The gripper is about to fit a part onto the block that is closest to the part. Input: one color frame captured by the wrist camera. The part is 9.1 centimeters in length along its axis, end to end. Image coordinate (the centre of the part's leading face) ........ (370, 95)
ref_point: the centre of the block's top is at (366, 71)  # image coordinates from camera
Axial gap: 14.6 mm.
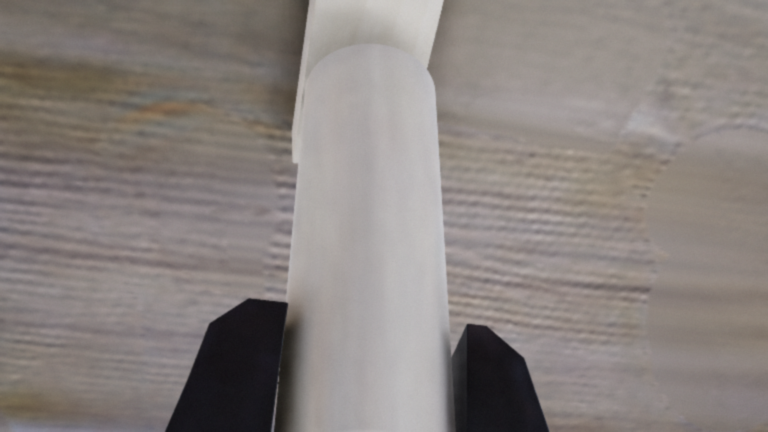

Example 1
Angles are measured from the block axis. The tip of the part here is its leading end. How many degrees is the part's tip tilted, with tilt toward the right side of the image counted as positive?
7°
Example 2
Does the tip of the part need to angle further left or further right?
Further left
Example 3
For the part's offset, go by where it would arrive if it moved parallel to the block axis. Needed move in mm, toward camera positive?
-2.6 mm
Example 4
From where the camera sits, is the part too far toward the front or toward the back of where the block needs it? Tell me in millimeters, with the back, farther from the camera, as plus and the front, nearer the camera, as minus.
-2.6 mm
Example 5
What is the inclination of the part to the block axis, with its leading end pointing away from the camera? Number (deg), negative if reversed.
-8
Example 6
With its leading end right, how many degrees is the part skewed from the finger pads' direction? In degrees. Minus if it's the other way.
-1
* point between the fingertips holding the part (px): (365, 347)
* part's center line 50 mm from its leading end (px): (366, 271)
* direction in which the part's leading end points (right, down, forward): [0.00, -0.76, 0.65]
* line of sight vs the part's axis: 41°
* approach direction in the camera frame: [-0.10, -0.66, 0.75]
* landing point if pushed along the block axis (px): (365, 62)
